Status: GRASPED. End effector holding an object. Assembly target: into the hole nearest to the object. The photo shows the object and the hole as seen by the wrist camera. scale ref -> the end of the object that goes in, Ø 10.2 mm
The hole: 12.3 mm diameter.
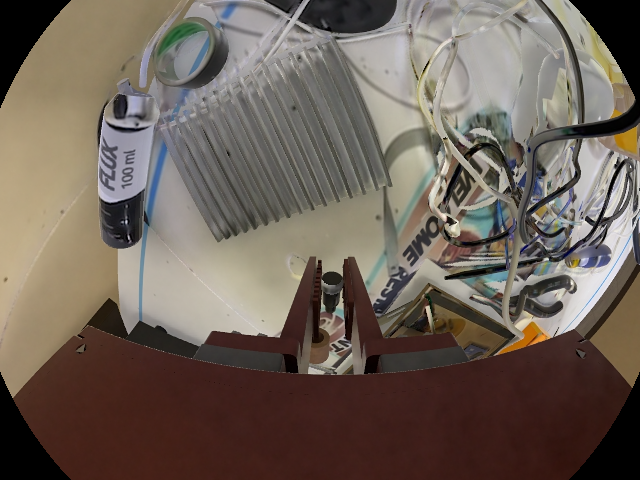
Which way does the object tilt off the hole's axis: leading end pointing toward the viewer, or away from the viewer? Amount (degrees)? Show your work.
If it were straight, the object would be seen about 47° from end-on
It's seen about 37° from end-on
Its tail end leans 47 - 37 = 10° toward the viewer, so its leading end points away from the viewer
=> 10° away

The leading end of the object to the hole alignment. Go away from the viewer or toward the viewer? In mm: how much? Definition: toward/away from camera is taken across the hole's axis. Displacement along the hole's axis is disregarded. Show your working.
Leading end at (330, 309), hole at (316, 337)
Gap along the axis ≈ 41.4 mm
Pushed straight in, it lands at (328, 349)
Its miss has a component of 11.4 px toward the viewer
Scale that way ≈ 1.01 px/mm
Offset = 11.4 / 1.01 = 11.3 mm
=> 11.3 mm away

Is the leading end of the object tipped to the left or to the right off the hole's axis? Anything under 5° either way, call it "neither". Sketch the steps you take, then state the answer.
Leading end at (330, 309)
20 mm back along its center line: (331, 287)
If it were straight, that would be at (331, 283)
The difference has a component of 0.1 px to the left
At about 1.76 px/mm, that's 0.1 / 1.76 = 0.1 mm
Its tail end leans asin(0.1 / 20) = 0° that way
=> neither
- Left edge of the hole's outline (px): (307, 337)
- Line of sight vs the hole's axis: 40°
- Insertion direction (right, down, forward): [-0.01, 0.89, 0.45]
